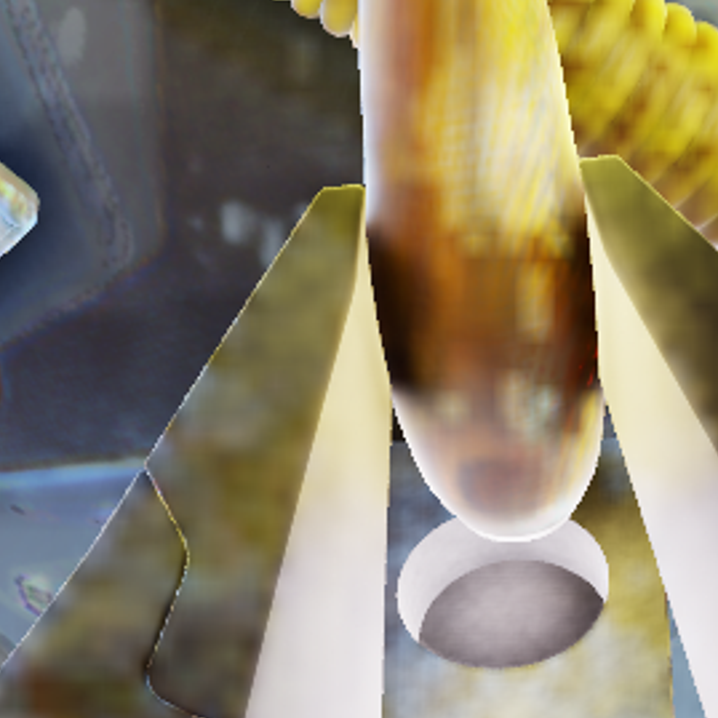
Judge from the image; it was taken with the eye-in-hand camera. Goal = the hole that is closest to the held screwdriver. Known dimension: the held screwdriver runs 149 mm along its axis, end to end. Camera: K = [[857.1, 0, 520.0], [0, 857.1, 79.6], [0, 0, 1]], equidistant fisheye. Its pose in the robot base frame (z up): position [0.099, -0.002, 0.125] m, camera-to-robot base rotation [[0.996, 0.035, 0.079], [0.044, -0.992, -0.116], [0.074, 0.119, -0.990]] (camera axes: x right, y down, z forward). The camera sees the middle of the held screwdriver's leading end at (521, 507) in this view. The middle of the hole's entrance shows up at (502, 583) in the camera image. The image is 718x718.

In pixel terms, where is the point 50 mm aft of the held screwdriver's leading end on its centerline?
(457, 102)
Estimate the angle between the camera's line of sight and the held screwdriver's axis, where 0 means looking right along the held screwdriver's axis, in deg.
40°
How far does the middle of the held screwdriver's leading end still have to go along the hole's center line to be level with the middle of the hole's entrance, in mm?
2 mm
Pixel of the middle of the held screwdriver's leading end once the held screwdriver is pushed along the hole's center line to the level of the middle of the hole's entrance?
(523, 515)
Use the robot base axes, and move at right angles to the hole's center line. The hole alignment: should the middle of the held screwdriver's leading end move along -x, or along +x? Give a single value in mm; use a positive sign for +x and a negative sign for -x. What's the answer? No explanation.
-3
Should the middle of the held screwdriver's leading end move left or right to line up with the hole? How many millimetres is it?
Left, 4 mm
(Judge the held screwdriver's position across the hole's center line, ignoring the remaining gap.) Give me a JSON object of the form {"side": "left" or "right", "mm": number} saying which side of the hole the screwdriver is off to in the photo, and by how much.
{"side": "right", "mm": 4}
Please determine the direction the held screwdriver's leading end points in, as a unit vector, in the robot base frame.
[0.17, -0.95, -0.25]
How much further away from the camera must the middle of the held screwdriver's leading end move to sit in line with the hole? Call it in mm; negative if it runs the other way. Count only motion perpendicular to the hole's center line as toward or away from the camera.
-9
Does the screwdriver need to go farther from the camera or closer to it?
Closer to the camera, by 9 mm.
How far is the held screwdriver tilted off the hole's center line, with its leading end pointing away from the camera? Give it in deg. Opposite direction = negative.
-5
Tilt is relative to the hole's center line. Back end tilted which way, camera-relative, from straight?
Away from the camera.
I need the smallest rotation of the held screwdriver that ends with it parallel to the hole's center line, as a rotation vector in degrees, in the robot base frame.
[5, 1, 0]
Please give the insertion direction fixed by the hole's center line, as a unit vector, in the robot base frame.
[0.16, -0.93, -0.33]
